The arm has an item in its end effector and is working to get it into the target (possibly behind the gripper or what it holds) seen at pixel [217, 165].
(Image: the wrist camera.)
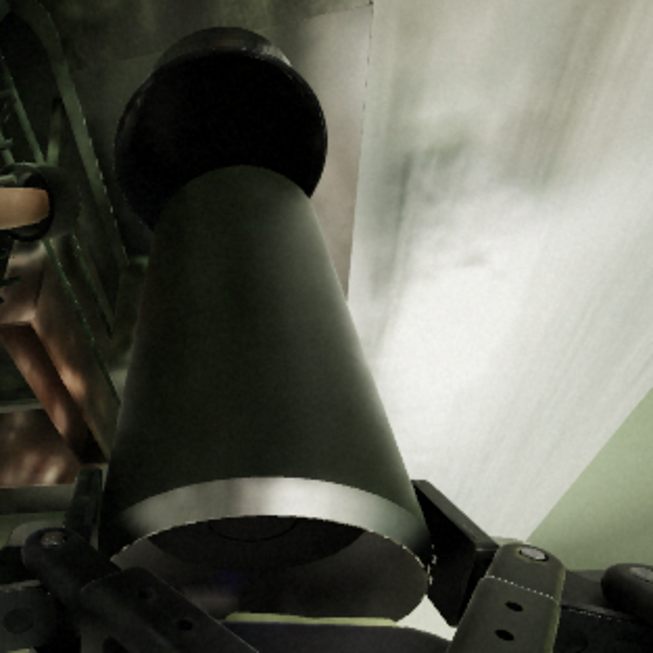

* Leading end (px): (234, 248)
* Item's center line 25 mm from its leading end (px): (236, 282)
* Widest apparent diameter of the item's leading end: 169 px
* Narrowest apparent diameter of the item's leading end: 147 px
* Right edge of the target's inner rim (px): (321, 155)
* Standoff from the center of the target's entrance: 18.0 mm
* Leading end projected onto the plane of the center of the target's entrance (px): (233, 222)
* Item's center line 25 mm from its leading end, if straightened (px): (235, 288)

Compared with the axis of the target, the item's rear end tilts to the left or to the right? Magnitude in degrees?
1° right

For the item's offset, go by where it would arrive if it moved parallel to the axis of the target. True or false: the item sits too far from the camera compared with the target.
True

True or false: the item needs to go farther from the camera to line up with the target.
False

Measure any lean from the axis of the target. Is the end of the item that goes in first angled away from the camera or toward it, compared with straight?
away

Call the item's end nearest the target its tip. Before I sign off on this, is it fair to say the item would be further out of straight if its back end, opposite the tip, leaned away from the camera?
No
